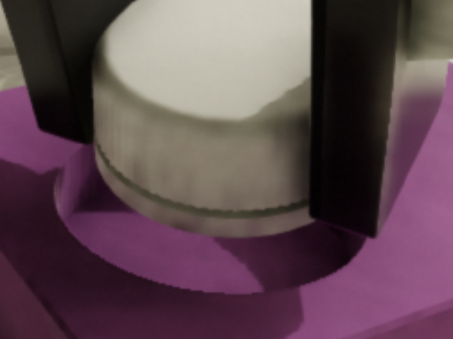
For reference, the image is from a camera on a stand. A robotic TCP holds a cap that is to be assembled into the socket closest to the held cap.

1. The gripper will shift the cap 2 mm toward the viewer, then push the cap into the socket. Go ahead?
No. Swing the cap's rear end 3° to the right and 10° away from the viewer, pivoting on its lower end. Then make that move, and guide it straight in.
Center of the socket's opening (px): (206, 195)
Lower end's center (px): (224, 146)
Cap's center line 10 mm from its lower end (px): (228, 78)
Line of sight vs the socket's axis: 57°
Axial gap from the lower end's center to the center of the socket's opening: 6 mm
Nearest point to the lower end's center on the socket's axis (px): (211, 155)
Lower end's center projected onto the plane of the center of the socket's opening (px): (220, 186)
